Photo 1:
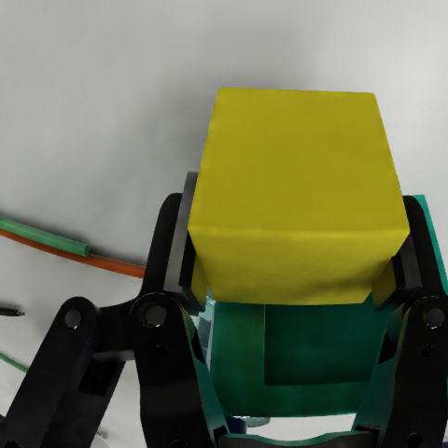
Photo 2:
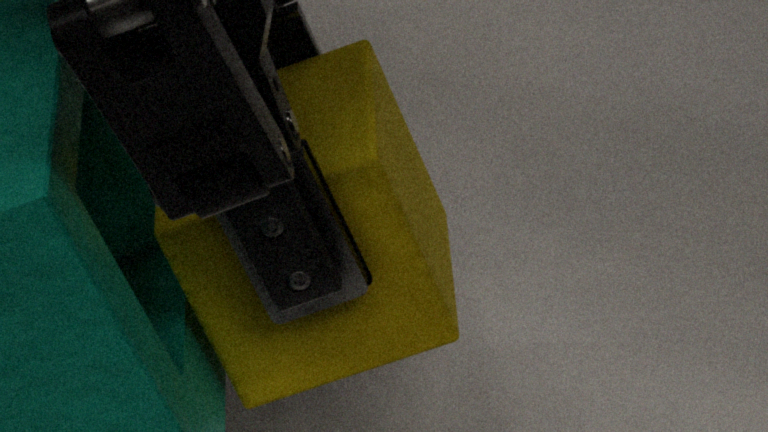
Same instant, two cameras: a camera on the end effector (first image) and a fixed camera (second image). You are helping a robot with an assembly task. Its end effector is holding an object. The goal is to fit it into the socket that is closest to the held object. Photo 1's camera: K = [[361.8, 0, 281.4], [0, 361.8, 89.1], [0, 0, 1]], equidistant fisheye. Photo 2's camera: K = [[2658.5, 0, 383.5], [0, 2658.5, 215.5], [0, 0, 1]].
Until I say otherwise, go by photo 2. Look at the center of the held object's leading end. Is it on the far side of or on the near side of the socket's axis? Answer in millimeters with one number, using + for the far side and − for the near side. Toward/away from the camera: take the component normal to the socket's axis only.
+28.1
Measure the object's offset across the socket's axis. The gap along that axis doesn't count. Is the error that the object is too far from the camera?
Yes
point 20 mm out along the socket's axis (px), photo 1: [351, 291]
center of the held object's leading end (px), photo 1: [289, 240]
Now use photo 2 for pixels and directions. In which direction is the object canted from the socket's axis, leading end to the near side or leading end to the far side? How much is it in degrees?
1 degree to the near side
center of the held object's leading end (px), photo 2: [201, 259]
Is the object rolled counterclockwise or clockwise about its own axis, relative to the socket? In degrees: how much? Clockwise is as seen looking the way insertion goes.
1 degree clockwise
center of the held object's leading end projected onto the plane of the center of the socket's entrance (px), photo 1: [288, 244]
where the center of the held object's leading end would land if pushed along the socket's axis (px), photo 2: [188, 264]
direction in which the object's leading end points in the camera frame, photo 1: [-0.03, 0.79, 0.62]
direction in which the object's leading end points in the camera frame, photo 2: [-0.93, 0.32, 0.16]
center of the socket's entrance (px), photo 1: [339, 310]
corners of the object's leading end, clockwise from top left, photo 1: [228, 182], [349, 186], [364, 304], [212, 301]
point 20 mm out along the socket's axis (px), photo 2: [223, 183]
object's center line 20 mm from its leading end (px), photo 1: [292, 211]
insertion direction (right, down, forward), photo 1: [-0.04, 0.78, 0.63]
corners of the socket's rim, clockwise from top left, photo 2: [86, 56], [187, 239], [183, 379], [75, 189]
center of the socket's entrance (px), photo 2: [134, 215]
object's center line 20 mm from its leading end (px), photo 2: [286, 230]
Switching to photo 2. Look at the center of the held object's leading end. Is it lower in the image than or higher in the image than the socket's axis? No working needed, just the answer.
lower
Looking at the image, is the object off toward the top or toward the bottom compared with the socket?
It's off toward the bottom of the image.
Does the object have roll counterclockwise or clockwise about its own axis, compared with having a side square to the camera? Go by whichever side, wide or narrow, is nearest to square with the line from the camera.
counterclockwise
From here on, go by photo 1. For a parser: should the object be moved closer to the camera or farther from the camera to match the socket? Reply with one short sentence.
It should be moved closer to the camera.
